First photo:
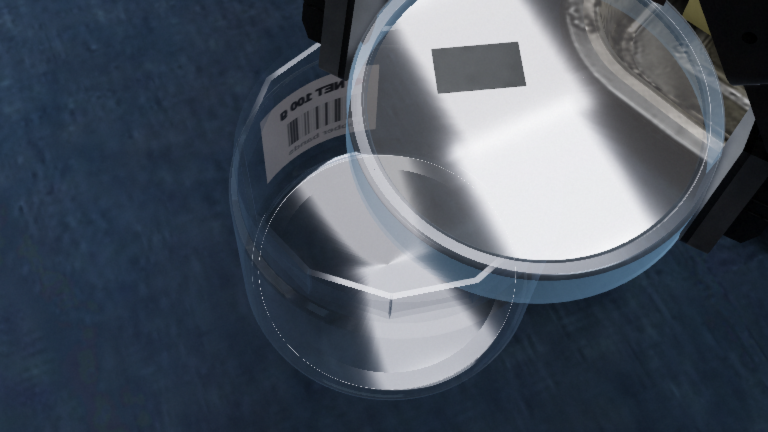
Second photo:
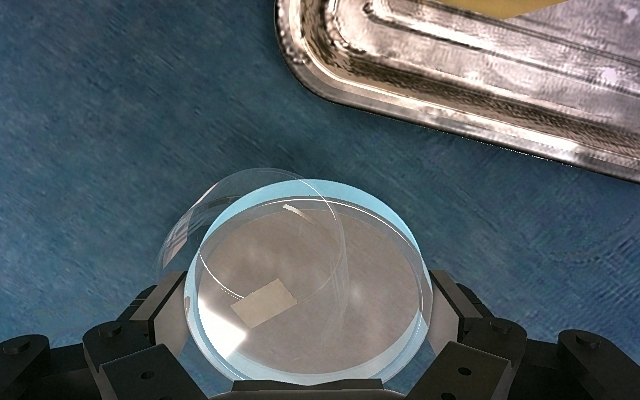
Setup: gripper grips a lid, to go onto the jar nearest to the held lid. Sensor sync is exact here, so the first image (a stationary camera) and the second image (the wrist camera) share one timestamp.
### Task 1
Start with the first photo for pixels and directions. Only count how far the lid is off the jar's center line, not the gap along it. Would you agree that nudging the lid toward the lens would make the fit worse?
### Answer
No
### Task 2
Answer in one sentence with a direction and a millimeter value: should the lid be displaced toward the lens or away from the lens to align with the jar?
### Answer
It should be displaced 6 mm toward the lens.
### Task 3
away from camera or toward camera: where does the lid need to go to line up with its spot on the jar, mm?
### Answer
toward camera, 6 mm
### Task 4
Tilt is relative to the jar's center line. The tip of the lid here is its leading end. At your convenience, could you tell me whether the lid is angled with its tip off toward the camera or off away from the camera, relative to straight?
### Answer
Away
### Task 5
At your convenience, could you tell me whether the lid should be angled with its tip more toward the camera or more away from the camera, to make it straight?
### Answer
Toward
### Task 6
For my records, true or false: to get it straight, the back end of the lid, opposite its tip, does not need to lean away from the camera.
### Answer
False
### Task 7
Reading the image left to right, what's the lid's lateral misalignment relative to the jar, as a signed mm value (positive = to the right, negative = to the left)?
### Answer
+29 mm
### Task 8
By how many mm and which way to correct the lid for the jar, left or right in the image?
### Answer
29 mm left
